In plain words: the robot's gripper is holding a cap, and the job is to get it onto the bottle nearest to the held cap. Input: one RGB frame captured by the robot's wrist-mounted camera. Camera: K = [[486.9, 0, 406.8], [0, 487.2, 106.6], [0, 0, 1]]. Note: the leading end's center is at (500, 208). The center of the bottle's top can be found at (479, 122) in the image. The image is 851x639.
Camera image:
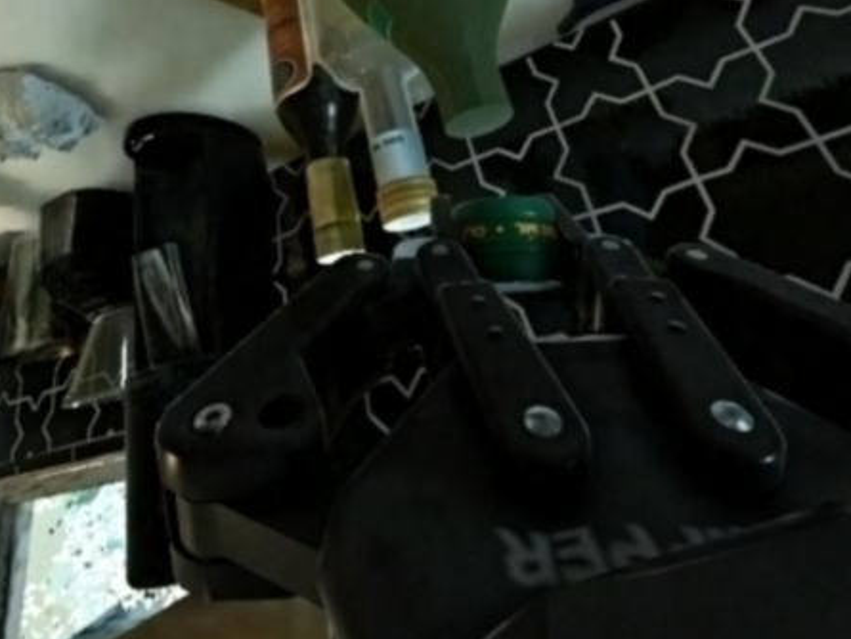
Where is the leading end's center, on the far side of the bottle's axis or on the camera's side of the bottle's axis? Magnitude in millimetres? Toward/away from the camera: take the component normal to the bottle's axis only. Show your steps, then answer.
Leading end at (500, 208), bottle at (479, 122)
Gap along the axis ≈ 33.7 mm
Pushed straight on, it lands at (470, 113)
Its miss has a component of 11.1 px towards the camera
Scale that way ≈ 1.15 px/mm
Offset = 11.1 / 1.15 = 9.7 mm
Answer: Camera's side, 9.7 mm
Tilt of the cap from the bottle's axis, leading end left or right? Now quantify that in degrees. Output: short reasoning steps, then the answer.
Leading end at (500, 208)
20 mm back along its center line: (507, 276)
If it were straight, that would be at (521, 274)
The difference has a component of 13.6 px left
At about 3.46 px/mm, that's 13.6 / 3.46 = 3.9 mm
Its tail end leans asin(3.9 / 20) = 11° that way, so its leading end points right
Answer: Right, 11 degrees
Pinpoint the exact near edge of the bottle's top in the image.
(474, 107)
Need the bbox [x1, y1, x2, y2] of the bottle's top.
[444, 104, 513, 138]
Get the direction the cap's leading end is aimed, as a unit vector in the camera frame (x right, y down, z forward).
[-0.02, -0.90, 0.43]
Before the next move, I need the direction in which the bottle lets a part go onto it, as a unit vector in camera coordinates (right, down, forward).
[-0.22, -0.86, 0.45]
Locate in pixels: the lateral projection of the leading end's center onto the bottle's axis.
(508, 213)
